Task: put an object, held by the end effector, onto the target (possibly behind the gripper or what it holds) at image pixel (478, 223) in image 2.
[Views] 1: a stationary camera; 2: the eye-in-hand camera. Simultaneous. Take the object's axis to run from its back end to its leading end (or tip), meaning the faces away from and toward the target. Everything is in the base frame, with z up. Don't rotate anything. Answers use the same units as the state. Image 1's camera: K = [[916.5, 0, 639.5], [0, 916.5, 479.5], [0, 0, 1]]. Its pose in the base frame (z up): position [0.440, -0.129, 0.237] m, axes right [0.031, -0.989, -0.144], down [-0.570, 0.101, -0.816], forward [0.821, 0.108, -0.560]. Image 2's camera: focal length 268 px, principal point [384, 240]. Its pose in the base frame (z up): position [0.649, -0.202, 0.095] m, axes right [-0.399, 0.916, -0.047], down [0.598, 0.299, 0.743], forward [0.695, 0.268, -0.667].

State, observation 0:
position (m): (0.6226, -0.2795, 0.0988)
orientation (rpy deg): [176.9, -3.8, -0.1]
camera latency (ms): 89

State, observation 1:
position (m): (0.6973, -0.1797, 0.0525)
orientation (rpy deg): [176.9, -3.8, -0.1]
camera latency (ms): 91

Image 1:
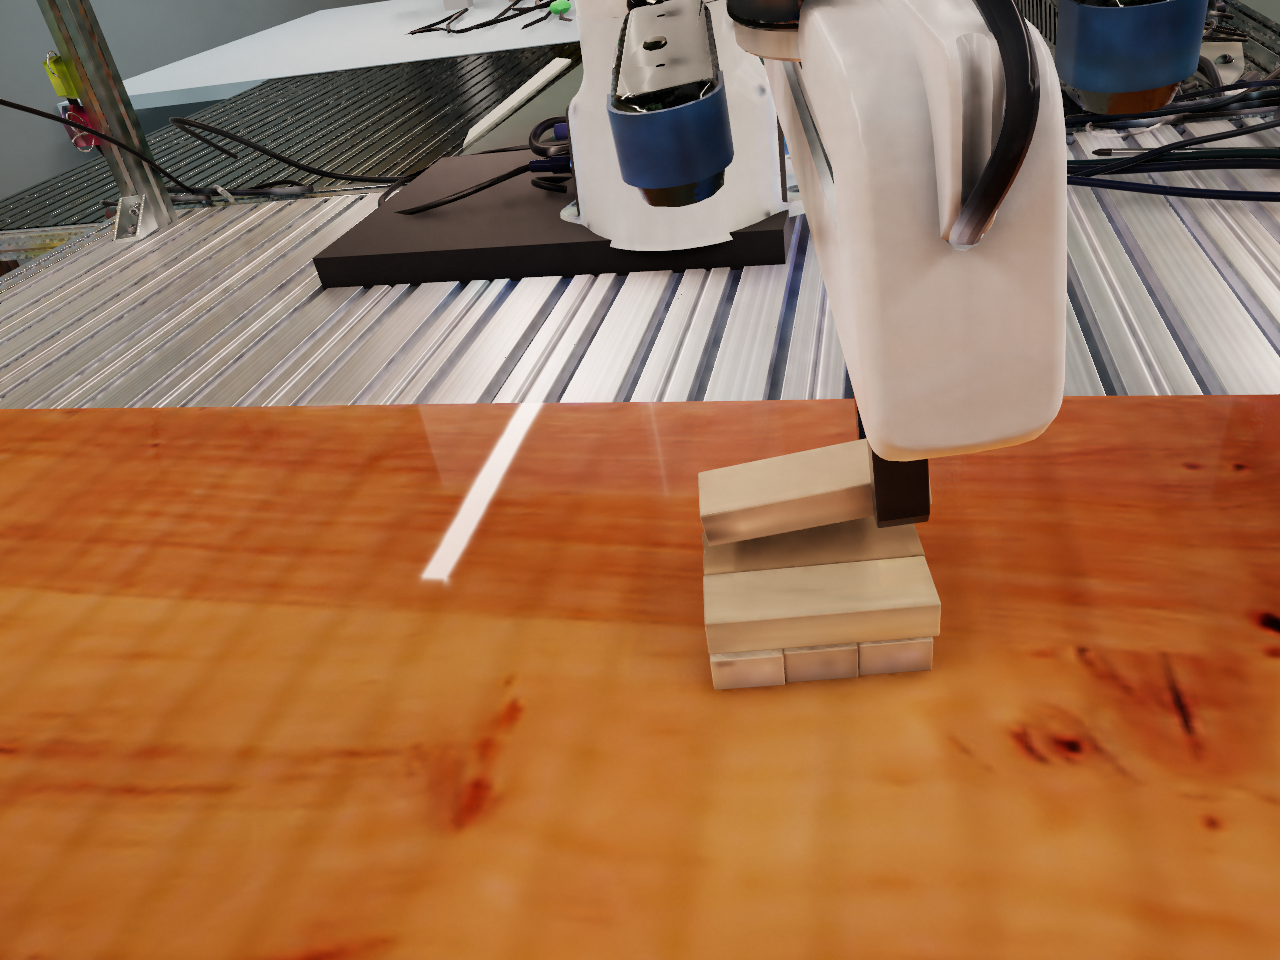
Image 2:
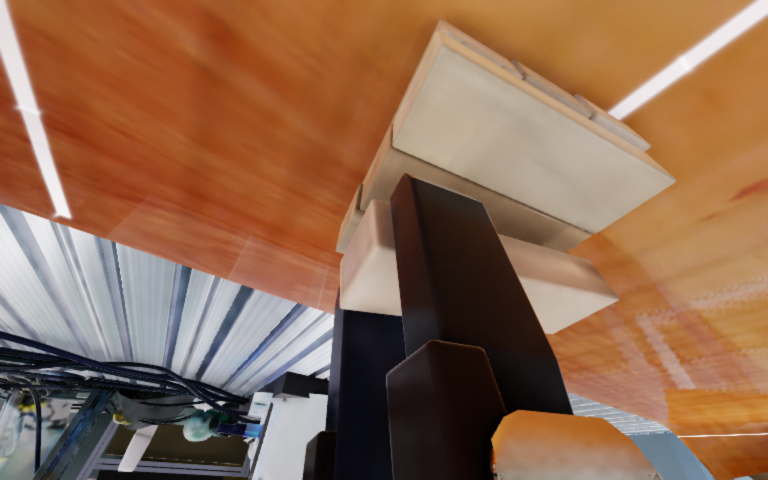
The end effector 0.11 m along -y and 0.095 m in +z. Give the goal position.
(0.6973, -0.2897, 0.1475)
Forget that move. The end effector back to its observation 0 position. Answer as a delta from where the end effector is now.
(-0.0747, -0.0998, 0.0463)
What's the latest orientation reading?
[176.9, -3.8, -0.1]
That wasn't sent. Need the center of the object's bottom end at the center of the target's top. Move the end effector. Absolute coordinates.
(0.6942, -0.1770, 0.0384)
